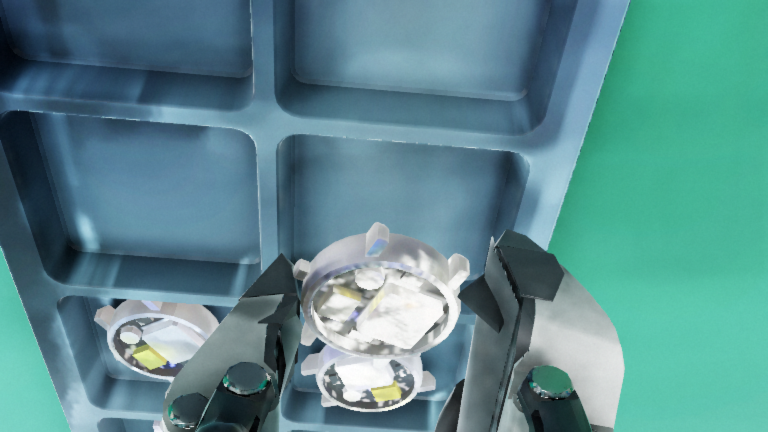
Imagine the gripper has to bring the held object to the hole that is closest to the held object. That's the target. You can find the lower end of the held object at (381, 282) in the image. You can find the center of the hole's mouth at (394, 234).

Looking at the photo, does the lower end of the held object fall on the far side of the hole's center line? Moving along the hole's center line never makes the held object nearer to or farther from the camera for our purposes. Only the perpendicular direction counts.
no

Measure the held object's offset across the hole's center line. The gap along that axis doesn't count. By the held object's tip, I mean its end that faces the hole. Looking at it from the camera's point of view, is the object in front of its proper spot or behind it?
front

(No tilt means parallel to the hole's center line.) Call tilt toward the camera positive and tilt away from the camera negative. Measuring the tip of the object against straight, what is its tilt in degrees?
+1.5°

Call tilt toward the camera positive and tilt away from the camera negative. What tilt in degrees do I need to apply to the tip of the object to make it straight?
-1.5°
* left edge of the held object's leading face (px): (306, 279)
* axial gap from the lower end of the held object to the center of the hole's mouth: 25.3 mm
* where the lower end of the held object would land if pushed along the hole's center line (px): (383, 212)
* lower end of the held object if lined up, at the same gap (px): (392, 304)
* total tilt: 1.6°
